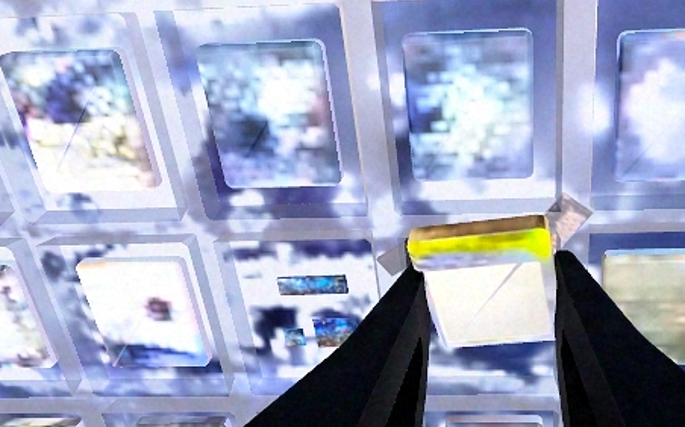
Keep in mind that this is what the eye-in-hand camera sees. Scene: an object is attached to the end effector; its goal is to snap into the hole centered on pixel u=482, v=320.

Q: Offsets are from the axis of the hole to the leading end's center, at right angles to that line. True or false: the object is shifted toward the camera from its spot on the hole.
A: True

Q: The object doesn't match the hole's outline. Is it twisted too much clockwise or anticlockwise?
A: anticlockwise

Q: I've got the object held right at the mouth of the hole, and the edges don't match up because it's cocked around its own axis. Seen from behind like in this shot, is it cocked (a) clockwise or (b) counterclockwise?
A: b

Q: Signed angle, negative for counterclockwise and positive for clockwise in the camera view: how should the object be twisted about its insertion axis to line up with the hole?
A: 7°

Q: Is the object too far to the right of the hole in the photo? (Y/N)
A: Y

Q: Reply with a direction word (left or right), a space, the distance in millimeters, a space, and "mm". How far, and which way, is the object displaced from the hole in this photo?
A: right 2 mm

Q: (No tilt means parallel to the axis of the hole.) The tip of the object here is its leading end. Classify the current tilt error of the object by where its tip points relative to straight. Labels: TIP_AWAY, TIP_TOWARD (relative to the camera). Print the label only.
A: TIP_TOWARD

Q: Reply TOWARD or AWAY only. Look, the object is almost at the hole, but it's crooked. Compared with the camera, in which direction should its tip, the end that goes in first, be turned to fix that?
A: AWAY

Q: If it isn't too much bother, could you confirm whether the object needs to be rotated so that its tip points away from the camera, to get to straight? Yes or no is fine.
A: Yes
